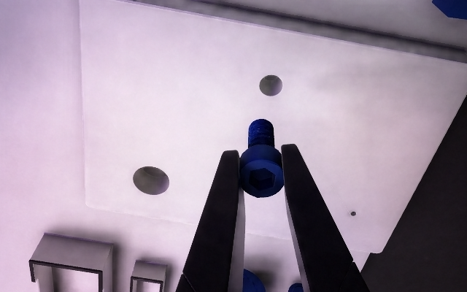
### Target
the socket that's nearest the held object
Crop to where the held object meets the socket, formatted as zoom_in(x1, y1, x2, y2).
zoom_in(160, 10, 360, 210)
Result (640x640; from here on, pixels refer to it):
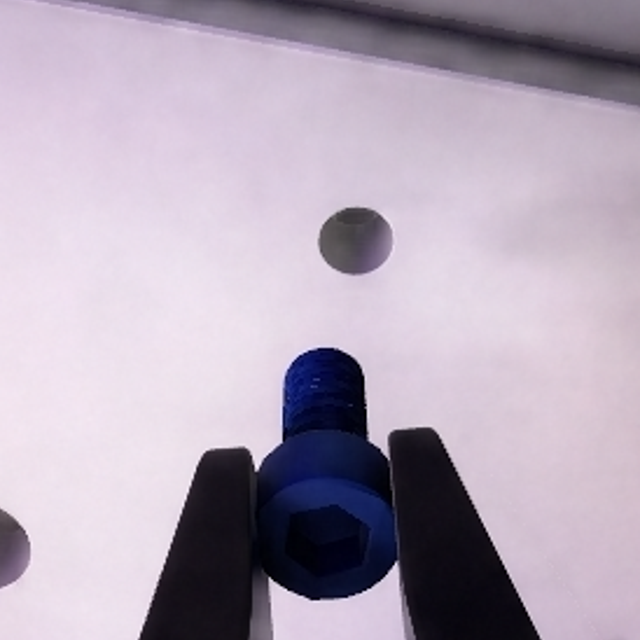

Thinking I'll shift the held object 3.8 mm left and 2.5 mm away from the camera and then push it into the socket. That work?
Not yet. That move goes the wrong way. Swing the held object's tail end 4 degrees away from the camera, pivoting on its leading end. Shift the held object 3.8 mm right and 2.5 mm away from the camera. Then push it straight in.

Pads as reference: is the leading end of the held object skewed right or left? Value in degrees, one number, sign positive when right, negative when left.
0

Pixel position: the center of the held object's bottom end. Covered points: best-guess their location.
[324, 380]

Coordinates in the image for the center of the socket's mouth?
[356, 241]

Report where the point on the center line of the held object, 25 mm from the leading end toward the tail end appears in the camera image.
[326, 518]

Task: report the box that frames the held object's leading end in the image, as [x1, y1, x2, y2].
[283, 344, 364, 415]

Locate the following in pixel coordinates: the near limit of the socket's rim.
[355, 208]

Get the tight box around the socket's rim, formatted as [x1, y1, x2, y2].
[319, 208, 392, 274]

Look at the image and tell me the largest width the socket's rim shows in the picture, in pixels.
73 px

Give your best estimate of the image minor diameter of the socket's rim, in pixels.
65 px

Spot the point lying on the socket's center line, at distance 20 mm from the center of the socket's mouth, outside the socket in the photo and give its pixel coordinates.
[359, 323]

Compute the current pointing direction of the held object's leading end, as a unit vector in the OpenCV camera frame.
[0.05, -0.51, 0.86]

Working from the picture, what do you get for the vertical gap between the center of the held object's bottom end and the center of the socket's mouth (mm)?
35.7 mm

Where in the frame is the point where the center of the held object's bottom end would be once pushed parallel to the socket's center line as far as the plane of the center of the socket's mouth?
[324, 224]

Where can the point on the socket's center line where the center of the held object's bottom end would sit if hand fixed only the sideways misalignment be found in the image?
[362, 400]

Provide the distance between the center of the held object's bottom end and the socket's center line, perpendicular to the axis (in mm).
4.6 mm
